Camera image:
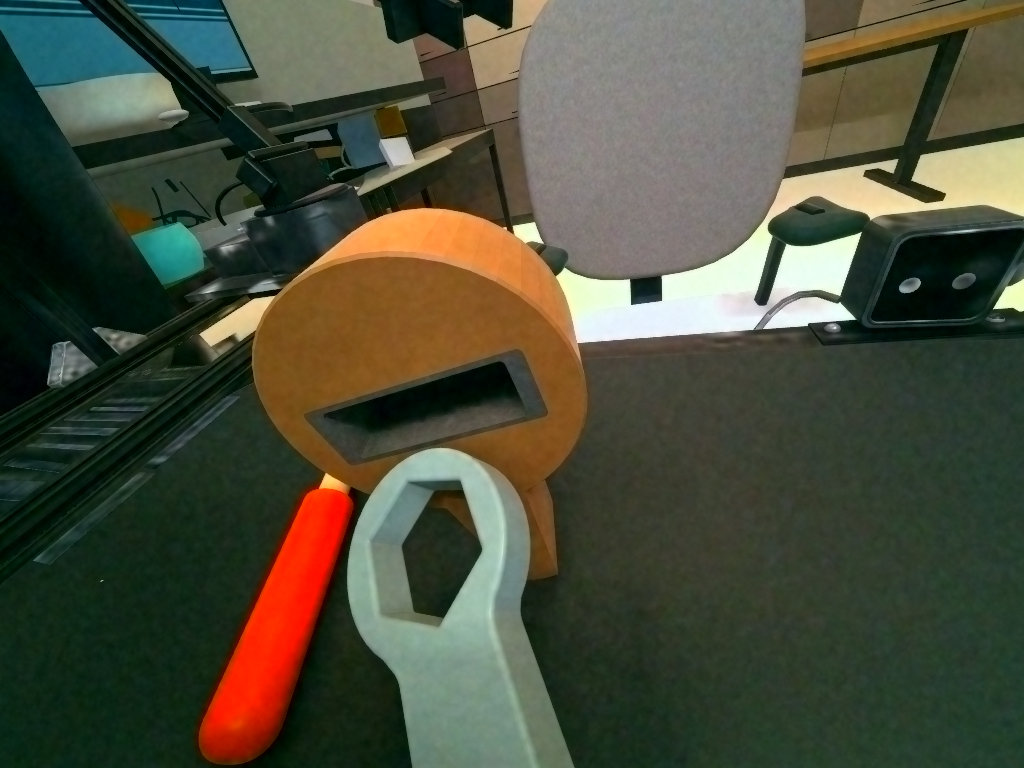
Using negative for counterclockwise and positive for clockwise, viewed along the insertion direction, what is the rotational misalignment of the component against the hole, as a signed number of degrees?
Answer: -13°
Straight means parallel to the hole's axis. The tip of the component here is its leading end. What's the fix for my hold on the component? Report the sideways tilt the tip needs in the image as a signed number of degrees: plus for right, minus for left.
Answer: 26°
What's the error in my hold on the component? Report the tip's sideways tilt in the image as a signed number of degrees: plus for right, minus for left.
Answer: -26°
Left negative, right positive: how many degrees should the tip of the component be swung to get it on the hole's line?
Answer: 26°
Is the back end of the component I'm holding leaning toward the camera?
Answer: No.
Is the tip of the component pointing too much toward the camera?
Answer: Yes
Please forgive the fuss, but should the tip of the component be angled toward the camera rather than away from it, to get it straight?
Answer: No
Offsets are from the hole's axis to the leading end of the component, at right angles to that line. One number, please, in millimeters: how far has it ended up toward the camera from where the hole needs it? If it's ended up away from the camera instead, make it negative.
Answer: -14.1 mm
